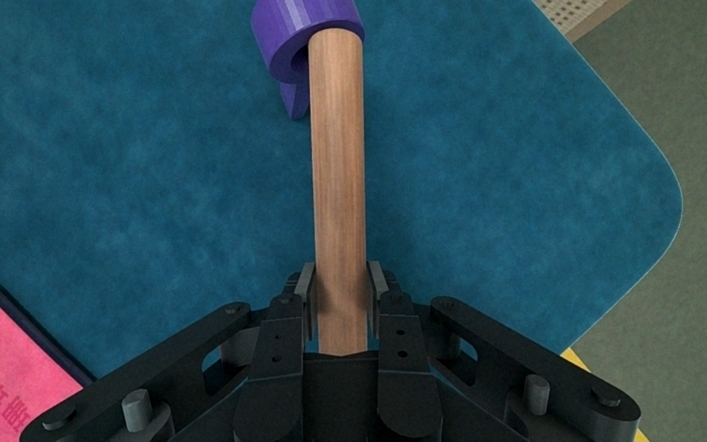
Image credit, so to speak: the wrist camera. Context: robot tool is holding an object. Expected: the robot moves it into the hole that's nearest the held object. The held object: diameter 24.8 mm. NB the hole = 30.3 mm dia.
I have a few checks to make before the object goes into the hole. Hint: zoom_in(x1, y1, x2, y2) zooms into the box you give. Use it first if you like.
zoom_in(260, 0, 530, 270)
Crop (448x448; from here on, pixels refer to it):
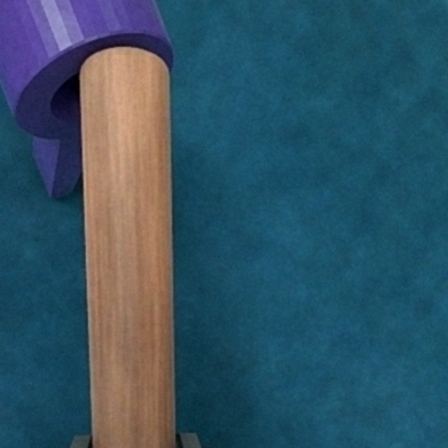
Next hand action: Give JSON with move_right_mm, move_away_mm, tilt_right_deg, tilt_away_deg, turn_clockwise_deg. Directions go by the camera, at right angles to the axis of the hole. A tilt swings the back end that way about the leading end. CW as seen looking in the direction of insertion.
{"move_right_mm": -10.6, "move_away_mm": 16.2, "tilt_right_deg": 20, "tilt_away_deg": 0, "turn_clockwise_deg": 0}
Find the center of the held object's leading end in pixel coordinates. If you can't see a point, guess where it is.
(124, 67)
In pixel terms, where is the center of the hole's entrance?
(96, 93)
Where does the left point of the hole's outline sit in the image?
(52, 114)
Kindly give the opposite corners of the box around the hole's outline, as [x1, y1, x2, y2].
[50, 60, 141, 121]
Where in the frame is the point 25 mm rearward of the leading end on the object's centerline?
(127, 160)
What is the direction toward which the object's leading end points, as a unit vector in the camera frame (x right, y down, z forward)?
[-0.02, -0.99, -0.10]
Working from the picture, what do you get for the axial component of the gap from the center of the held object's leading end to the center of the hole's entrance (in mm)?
4.8
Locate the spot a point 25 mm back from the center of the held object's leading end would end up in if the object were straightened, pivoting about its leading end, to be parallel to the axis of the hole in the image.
(157, 152)
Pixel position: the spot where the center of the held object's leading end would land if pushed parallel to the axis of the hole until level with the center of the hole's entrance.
(118, 50)
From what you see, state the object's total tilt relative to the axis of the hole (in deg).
20
